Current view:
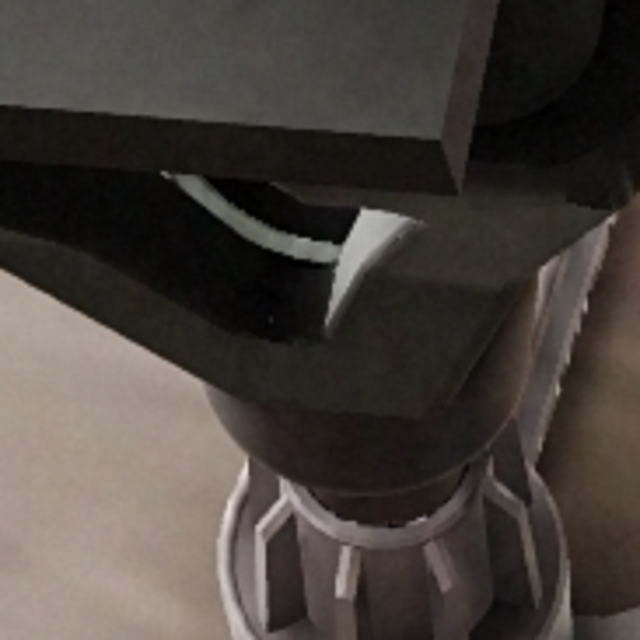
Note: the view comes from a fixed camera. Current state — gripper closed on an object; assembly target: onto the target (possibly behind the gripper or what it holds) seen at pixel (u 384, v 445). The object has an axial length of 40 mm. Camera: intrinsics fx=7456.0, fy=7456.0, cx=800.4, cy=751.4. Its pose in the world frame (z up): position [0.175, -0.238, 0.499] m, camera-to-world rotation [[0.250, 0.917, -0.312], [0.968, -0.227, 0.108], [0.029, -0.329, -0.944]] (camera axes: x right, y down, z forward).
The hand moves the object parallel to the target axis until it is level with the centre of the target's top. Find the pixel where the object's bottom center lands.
[363, 362]
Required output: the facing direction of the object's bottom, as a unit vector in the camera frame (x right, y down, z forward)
[-0.05, 0.40, 0.92]
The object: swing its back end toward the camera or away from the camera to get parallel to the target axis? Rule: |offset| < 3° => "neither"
toward
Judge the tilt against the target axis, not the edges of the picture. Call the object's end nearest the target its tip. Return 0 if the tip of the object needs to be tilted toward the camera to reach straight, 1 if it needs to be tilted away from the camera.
1
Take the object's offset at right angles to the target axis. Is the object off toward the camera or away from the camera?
away from the camera
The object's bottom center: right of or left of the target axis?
left
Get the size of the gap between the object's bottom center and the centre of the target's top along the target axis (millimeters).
1.4
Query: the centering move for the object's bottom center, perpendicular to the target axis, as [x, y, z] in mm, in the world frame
[6.2, 0.0, 0.0]
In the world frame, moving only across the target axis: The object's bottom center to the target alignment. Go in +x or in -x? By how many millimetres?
6.2 mm +x
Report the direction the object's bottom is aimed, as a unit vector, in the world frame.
[0.07, -0.04, -1.00]
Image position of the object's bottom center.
[363, 354]
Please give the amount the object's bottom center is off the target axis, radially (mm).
6.2
